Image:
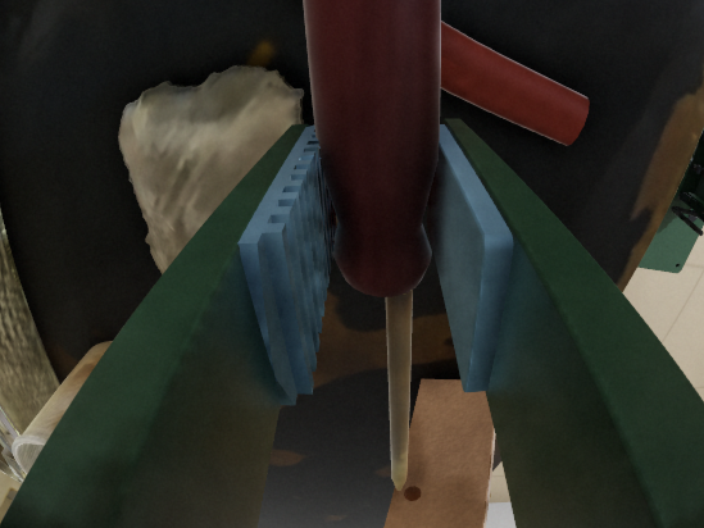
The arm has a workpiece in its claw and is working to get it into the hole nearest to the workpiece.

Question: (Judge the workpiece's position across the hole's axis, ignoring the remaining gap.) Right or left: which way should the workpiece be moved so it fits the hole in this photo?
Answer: right
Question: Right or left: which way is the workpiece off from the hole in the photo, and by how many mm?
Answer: Left, 4.7 mm
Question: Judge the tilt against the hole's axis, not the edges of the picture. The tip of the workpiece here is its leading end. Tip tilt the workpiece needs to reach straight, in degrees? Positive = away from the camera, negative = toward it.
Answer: -5.4°
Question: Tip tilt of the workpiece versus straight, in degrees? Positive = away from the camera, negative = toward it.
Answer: +5.4°
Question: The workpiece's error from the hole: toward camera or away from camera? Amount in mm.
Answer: Away from camera, 1.5 mm.
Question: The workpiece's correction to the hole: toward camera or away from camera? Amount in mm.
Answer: Toward camera, 1.5 mm.
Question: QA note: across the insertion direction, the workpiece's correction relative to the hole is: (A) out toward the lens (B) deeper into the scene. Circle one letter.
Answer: A
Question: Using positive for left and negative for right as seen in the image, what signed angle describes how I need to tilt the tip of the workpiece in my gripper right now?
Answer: -7.1°
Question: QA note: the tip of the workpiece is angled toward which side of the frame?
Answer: Left
